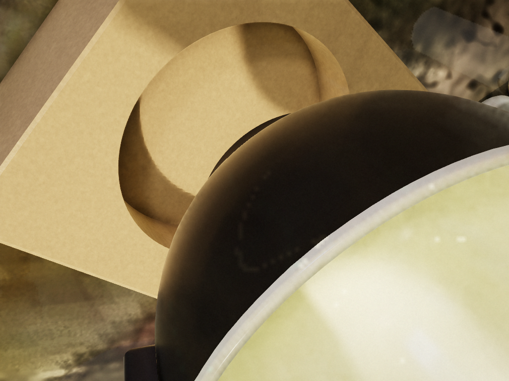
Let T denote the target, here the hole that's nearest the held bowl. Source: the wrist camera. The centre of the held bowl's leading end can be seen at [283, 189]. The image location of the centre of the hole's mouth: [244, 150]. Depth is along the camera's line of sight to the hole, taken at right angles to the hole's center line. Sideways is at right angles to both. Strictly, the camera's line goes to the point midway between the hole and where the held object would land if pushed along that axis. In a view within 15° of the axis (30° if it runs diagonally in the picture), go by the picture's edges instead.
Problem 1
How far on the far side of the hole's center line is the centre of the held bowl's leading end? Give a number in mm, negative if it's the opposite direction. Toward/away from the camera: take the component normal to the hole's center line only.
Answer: -12

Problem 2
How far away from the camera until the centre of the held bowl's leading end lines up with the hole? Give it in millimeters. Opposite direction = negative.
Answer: 12
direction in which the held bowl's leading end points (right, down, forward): [-0.42, -0.58, 0.69]
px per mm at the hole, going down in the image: 2.9
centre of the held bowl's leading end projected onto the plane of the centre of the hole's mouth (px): [225, 131]

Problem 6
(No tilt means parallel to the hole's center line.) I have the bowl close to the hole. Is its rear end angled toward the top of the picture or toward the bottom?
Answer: Bottom

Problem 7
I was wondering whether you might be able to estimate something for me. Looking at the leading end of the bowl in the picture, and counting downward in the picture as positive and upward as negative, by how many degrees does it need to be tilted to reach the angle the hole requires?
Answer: +5°
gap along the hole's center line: 39 mm
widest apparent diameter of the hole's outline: 260 px
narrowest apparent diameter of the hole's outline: 202 px
